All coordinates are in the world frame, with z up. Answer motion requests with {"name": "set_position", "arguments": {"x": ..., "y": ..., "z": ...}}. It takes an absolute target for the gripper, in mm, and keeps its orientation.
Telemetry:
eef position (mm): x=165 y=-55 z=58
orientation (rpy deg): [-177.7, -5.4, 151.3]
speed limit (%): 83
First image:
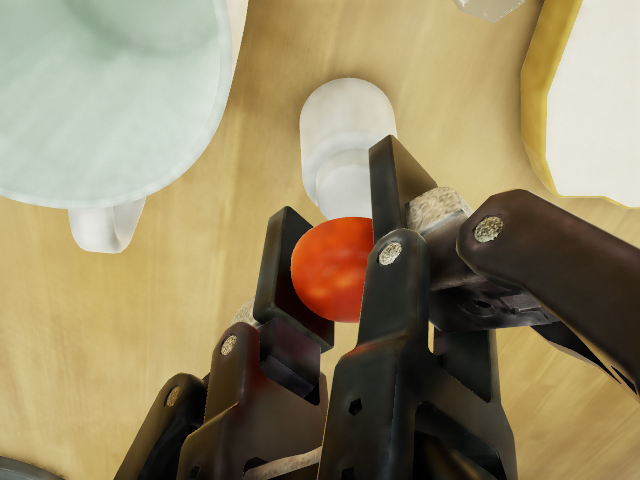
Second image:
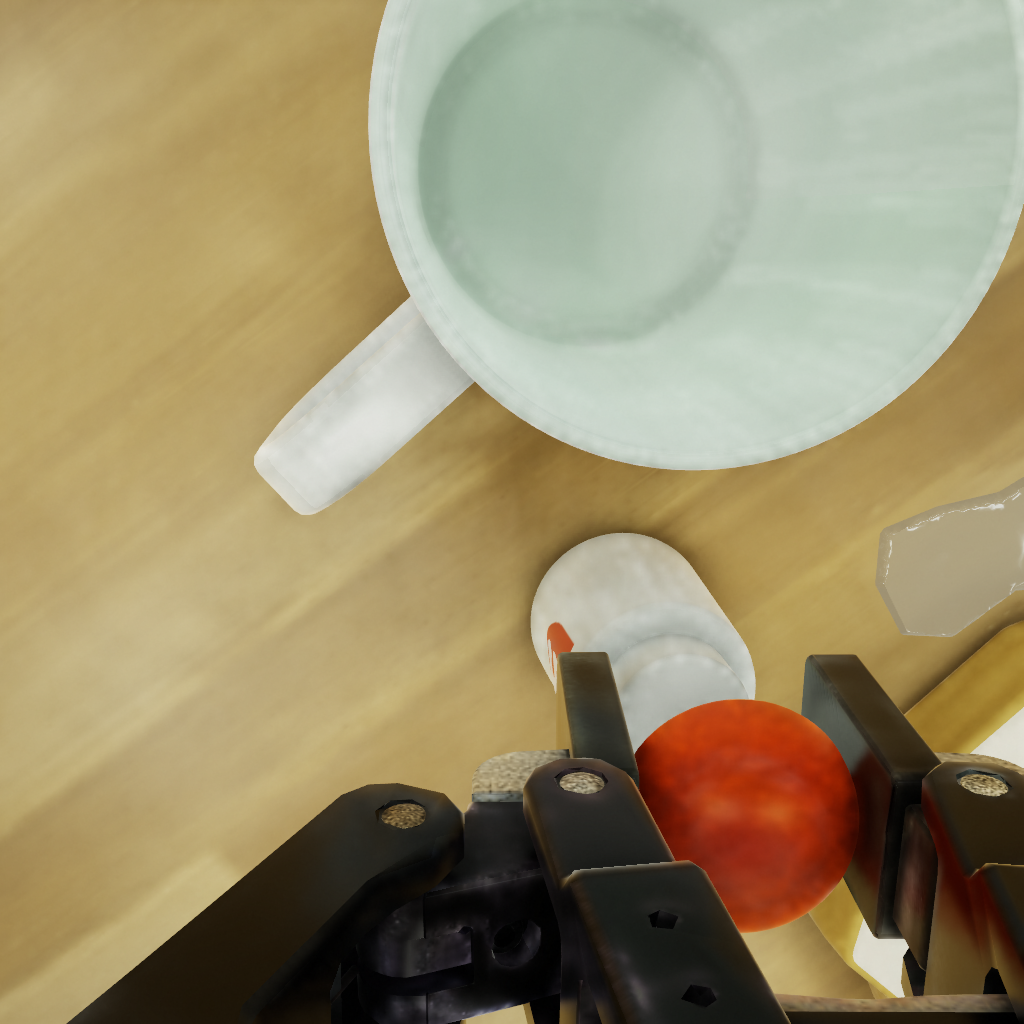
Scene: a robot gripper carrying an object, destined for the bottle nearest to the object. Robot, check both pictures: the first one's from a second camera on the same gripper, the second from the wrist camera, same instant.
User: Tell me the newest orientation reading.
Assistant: [-177.7, -5.4, 151.3]
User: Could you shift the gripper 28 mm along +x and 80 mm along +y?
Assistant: {"name": "set_position", "arguments": {"x": 193, "y": 25, "z": 58}}
